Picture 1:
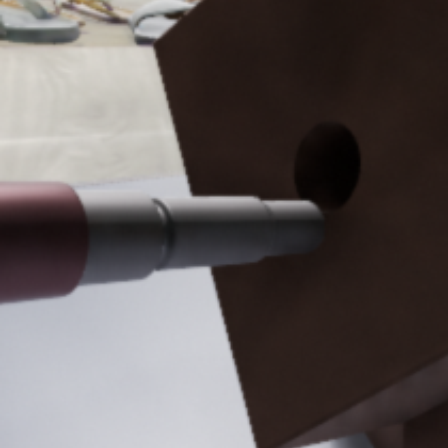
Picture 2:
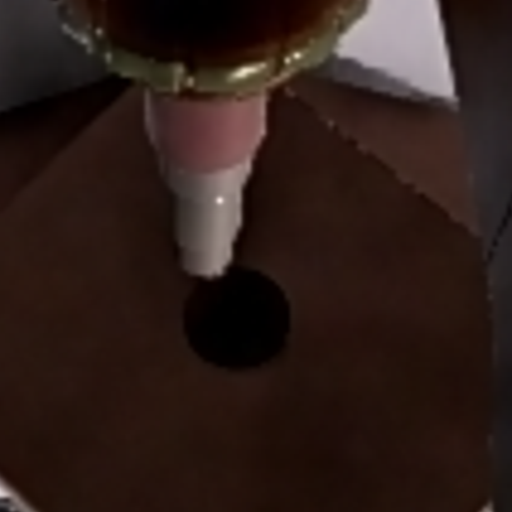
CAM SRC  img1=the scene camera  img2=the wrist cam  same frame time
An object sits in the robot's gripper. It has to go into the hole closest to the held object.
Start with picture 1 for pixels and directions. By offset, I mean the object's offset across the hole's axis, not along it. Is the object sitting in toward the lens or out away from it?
in
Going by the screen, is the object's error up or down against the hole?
The error is down on the screen.
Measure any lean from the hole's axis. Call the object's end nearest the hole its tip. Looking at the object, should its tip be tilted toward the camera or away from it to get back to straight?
away
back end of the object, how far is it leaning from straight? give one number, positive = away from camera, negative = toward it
+3°
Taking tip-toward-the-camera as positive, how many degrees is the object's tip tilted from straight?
3 degrees
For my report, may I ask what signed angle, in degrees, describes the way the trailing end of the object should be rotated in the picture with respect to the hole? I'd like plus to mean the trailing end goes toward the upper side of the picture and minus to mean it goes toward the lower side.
+5°
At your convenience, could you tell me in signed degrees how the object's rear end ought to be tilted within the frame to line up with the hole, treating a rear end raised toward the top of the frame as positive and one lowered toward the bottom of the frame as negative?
+5°
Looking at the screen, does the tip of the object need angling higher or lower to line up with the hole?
Lower
